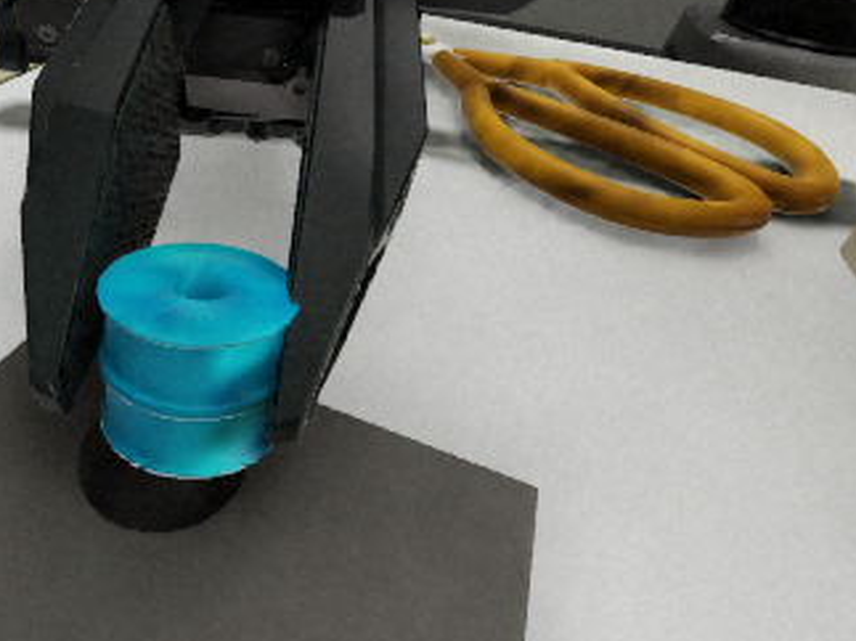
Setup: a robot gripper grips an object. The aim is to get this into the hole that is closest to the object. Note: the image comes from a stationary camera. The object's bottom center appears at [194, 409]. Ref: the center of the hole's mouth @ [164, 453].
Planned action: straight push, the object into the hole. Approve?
No. Tilt the object's rear end 2 degrees left and 9 degrees to the near side, pivoting on its bottom. Shift the object 3 mm left and 2 mm to the far side. Then slide it straight in.
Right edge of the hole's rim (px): [248, 448]
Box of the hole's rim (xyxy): [76, 389, 249, 533]
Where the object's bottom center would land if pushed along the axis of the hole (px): [193, 467]
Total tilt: 10 degrees
